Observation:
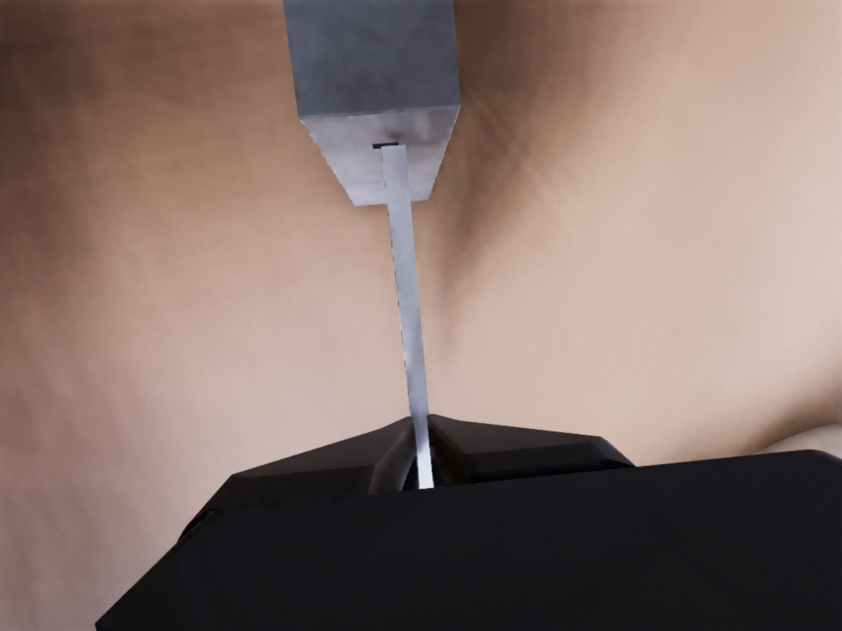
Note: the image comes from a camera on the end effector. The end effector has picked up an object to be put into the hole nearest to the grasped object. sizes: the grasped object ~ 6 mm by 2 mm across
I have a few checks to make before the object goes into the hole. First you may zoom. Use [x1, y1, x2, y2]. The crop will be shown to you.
[320, 70, 480, 230]
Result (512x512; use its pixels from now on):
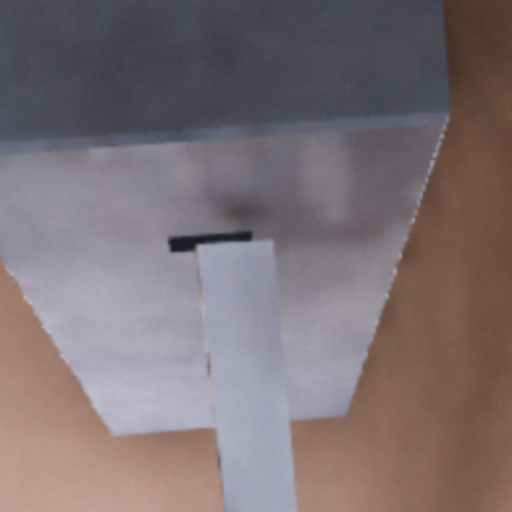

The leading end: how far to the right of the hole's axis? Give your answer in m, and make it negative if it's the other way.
0.002

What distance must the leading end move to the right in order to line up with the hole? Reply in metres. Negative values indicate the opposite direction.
-0.002

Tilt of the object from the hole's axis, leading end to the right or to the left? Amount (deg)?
0°

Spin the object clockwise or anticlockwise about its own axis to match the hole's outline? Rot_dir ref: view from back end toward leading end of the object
anticlockwise

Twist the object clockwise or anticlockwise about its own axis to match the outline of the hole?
anticlockwise

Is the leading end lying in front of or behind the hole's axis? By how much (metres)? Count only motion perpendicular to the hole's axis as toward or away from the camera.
in front, 0.008 m

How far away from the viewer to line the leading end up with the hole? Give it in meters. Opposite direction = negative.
0.008

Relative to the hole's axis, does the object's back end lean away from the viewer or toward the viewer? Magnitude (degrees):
away, 12°

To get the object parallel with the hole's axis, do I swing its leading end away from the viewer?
yes
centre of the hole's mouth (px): (210,242)
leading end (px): (233,244)
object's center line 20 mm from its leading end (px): (259,507)
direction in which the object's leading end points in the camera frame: [-0.08, -0.94, -0.32]
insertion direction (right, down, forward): [-0.10, -0.99, -0.12]
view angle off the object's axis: 81°
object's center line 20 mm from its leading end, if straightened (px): (260,505)
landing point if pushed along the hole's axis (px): (229,199)
